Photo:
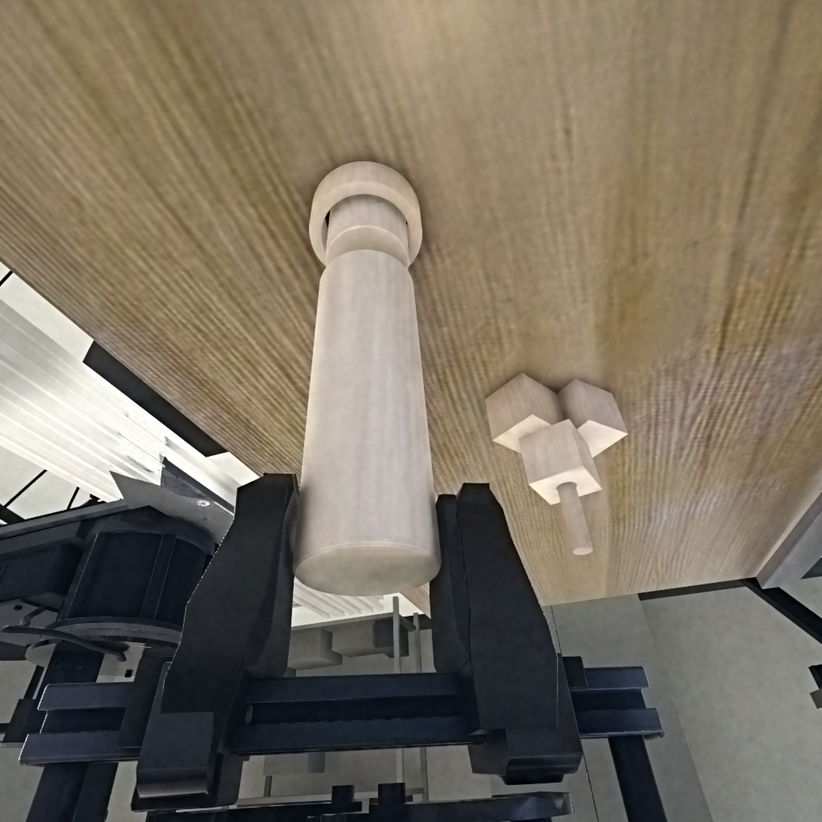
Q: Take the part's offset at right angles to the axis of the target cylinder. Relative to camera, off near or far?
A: Near
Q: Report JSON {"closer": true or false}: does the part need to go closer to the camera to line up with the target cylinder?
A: {"closer": false}
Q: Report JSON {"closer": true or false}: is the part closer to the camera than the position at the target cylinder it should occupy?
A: {"closer": true}
